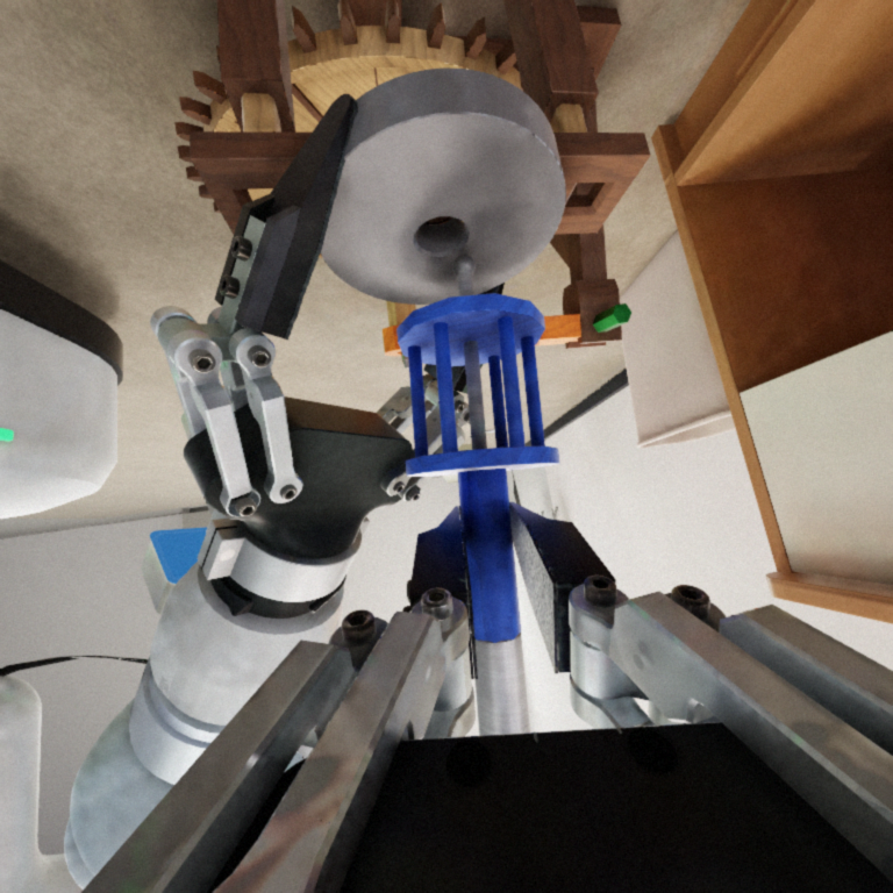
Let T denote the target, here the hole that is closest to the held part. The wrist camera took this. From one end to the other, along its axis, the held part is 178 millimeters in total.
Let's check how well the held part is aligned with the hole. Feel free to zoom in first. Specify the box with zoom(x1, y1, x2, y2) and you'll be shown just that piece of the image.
zoom(380, 190, 550, 360)
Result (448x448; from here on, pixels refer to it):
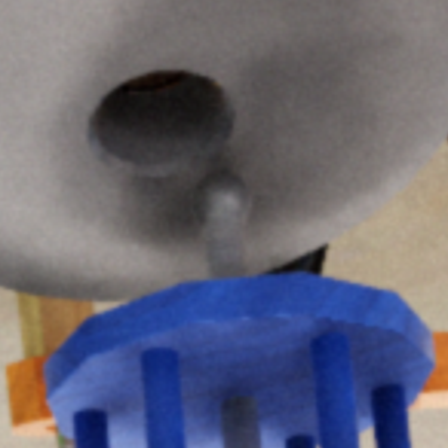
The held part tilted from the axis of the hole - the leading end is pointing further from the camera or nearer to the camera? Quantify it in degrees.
nearer, 4°
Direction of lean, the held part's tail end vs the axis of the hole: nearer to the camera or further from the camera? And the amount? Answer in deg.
further, 4°
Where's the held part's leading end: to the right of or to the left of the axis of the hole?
right
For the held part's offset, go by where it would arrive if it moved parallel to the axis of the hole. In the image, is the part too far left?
No
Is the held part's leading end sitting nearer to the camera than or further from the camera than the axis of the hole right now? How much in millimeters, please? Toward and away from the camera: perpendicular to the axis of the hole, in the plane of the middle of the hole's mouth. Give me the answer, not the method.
further, 10.4 mm
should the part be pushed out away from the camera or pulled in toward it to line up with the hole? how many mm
pulled in toward the camera, 10.4 mm
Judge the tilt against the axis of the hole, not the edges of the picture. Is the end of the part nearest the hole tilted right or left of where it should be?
right
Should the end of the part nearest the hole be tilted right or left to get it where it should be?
left
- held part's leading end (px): (218, 174)
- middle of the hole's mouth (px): (161, 127)
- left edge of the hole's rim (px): (93, 141)
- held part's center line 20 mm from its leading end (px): (230, 316)
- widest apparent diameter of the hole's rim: 140 px
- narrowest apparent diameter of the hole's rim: 97 px
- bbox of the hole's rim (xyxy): [93, 74, 230, 173]
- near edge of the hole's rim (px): (151, 75)
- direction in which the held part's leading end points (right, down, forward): [-0.08, -0.99, 0.11]
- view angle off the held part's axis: 58°
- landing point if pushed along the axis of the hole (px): (217, 170)
